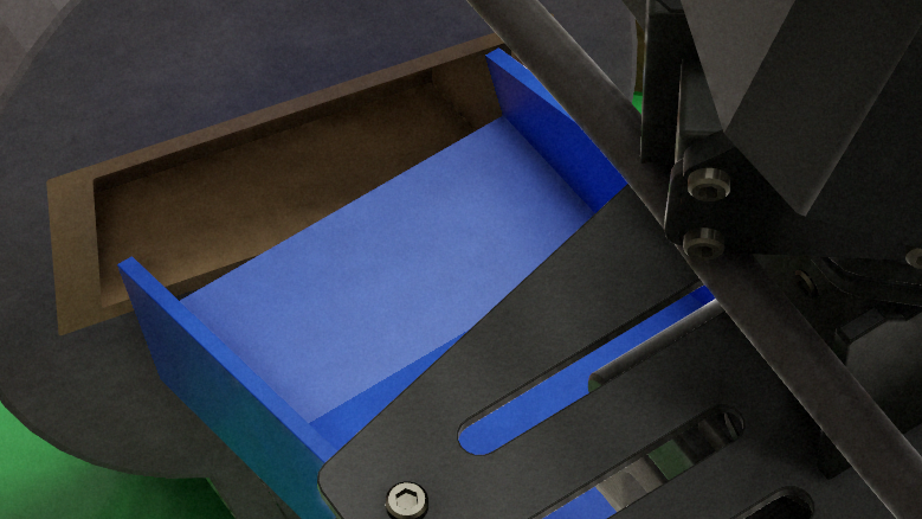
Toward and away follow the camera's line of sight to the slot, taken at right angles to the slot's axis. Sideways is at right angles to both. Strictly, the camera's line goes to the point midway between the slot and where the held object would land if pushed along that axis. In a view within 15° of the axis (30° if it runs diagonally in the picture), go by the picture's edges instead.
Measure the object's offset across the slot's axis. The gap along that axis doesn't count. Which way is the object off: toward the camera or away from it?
Away from the camera, 3.6 mm.
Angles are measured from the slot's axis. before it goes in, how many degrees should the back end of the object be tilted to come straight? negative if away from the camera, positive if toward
-7°
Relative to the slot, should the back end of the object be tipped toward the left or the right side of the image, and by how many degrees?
Toward the left side, 6 degrees
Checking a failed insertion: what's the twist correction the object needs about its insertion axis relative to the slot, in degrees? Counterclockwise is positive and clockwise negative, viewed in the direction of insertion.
-11°
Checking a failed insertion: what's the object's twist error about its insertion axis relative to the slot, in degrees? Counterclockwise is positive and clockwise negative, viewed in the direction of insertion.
11°
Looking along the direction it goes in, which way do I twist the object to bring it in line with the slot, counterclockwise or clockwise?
Twist it 11° clockwise.
